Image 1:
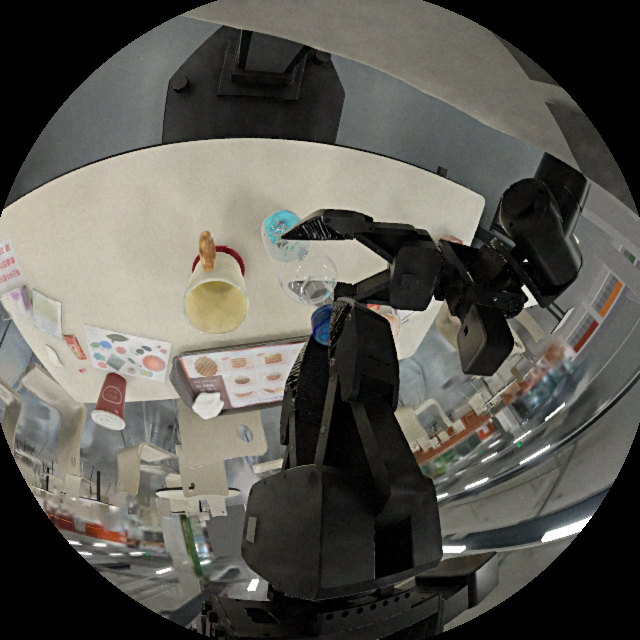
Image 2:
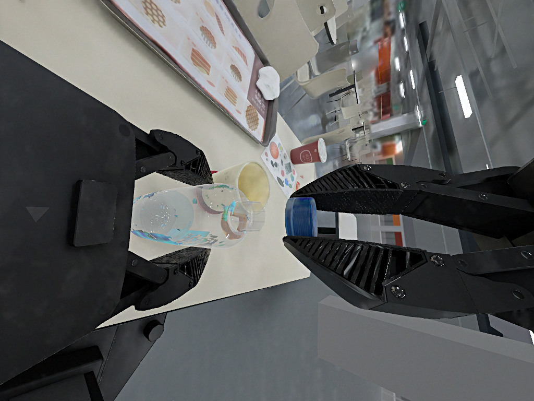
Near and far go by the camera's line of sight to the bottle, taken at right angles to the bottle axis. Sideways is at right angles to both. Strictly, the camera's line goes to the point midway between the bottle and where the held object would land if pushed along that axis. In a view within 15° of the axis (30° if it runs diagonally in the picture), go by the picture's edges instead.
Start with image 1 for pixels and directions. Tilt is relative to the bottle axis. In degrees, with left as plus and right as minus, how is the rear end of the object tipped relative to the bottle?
+12°
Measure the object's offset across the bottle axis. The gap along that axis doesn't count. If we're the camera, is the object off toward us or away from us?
toward us
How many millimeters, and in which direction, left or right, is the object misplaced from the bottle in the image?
2.1 mm, left
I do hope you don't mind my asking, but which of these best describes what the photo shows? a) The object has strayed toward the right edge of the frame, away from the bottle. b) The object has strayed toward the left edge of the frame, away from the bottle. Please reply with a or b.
b
